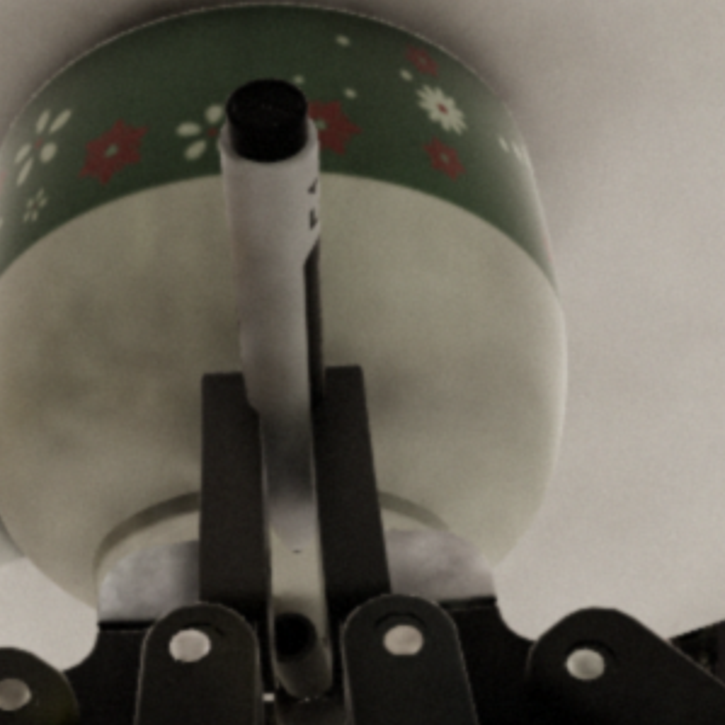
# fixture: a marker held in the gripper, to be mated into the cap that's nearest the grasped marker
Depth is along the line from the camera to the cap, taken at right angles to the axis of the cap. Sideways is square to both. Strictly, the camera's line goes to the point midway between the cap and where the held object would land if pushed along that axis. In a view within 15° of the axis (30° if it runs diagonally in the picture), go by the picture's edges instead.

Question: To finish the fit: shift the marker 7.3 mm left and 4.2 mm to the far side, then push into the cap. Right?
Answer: Not yet. Tilt the marker's tail end 9° left and 4° to the far side, pivoting on its leading end. Then make that move, and slide it straight in.

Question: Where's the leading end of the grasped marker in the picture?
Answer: (296, 551)

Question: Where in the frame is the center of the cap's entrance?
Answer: (288, 636)

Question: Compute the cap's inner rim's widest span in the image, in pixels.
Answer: 42 px

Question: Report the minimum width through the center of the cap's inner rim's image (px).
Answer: 37 px

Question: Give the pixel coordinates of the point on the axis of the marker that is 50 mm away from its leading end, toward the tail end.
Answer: (283, 358)

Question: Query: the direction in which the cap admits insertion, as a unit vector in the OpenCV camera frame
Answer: [0.18, 0.76, 0.62]

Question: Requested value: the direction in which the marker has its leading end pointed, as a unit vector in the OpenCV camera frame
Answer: [0.01, 0.77, 0.63]

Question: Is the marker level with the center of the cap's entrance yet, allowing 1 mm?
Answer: no

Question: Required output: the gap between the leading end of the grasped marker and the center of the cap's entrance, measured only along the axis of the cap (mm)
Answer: 33.6 mm

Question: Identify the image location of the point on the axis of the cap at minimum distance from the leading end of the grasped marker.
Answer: (243, 549)

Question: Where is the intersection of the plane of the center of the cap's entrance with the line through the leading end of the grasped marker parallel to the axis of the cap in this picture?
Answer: (335, 638)
